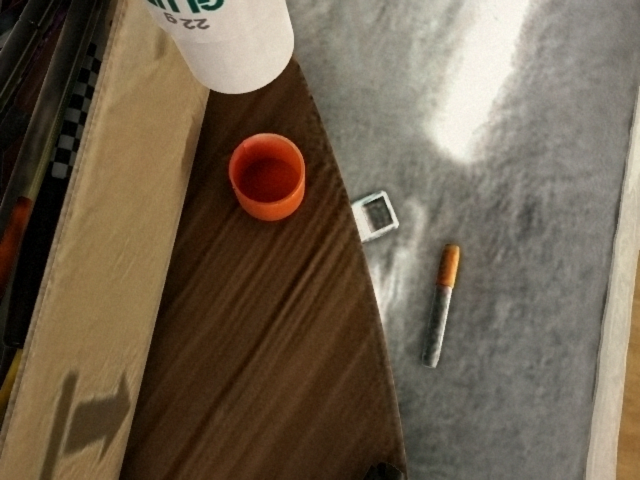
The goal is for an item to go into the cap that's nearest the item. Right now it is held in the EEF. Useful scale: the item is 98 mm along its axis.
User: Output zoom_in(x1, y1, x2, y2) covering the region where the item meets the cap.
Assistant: zoom_in(40, 0, 380, 340)
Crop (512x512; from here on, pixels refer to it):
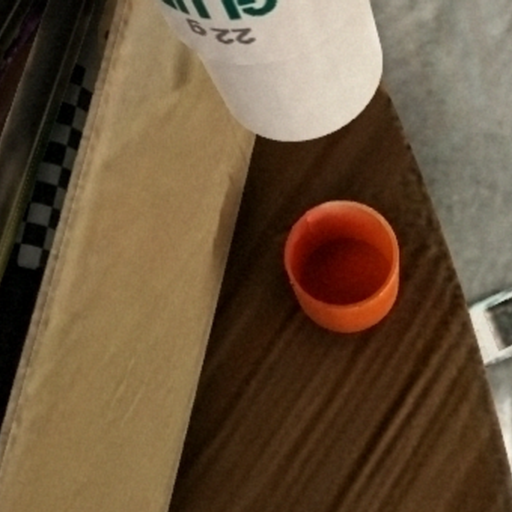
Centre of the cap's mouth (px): (341, 254)
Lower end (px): (301, 69)
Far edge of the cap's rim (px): (331, 205)
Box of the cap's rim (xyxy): [288, 204, 393, 305]
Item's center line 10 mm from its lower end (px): (282, 23)
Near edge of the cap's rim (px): (351, 304)
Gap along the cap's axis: 86.8 mm
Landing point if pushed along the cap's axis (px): (339, 254)
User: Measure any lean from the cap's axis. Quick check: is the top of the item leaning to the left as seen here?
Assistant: Yes.
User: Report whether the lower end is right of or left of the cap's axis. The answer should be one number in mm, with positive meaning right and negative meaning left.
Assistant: -0.3
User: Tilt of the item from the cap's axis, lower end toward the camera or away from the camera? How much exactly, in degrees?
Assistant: Toward, 10°
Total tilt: 11°
